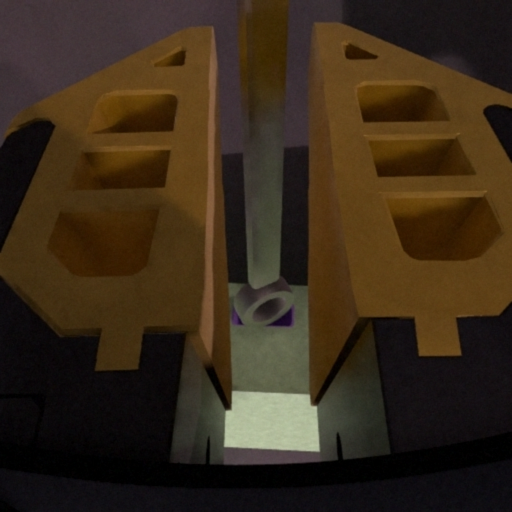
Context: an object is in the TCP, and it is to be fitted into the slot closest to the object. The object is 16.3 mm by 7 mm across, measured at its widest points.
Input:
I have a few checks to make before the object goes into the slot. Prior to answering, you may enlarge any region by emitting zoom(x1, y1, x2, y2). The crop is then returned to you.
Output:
zoom(140, 160, 360, 380)
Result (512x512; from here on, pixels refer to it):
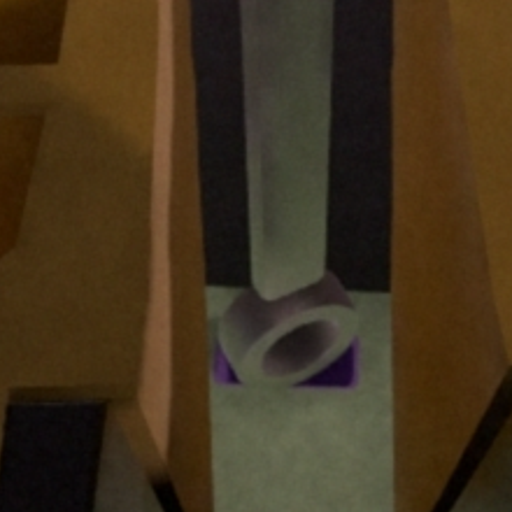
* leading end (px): (288, 363)
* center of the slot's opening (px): (286, 358)
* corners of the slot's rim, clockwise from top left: (222, 330), (354, 335), (353, 387), (217, 382)
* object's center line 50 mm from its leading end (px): (287, 92)
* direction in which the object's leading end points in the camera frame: [0.01, 0.60, 0.80]
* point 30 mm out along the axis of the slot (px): (282, 212)
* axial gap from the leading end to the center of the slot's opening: 1.8 mm
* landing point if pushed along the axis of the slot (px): (288, 370)

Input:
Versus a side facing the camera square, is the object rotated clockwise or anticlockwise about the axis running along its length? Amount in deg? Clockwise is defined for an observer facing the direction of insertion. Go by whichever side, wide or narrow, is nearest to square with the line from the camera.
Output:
anticlockwise, 26.3 degrees

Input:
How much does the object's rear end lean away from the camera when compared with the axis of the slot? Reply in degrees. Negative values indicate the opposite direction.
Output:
-1.2

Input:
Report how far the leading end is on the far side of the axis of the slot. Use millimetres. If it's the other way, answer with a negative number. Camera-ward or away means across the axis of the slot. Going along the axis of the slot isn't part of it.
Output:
-1.7

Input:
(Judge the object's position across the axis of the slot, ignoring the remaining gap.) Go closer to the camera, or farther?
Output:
Farther.

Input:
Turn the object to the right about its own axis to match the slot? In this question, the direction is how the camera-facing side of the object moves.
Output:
no

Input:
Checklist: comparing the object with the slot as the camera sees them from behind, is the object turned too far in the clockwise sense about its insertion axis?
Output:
No
